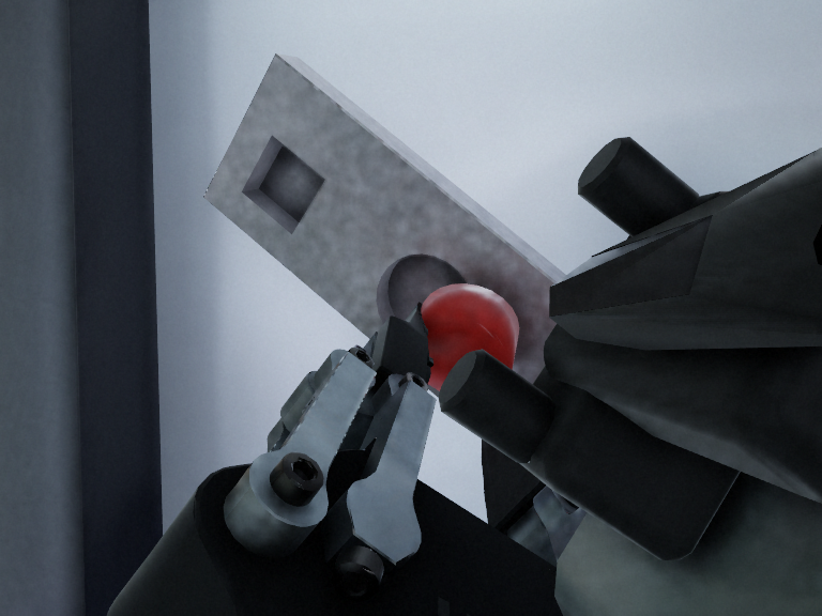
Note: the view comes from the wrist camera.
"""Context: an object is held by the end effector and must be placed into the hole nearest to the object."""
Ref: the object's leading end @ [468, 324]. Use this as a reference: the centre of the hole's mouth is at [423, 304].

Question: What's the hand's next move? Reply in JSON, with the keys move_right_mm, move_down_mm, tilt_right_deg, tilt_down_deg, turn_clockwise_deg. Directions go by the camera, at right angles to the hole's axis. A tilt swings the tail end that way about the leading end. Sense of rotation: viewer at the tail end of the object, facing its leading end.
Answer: {"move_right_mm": -16.8, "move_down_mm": -3.2, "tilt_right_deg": -4, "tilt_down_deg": -20, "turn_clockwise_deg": 0}
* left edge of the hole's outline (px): [375, 299]
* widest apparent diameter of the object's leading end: 102 px
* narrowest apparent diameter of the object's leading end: 76 px
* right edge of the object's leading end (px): [519, 328]
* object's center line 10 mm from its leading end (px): [462, 345]
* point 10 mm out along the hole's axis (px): [412, 313]
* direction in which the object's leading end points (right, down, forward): [0.26, -0.60, 0.76]
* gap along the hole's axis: 6 mm
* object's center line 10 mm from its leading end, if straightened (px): [459, 335]
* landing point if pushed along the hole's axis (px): [473, 319]
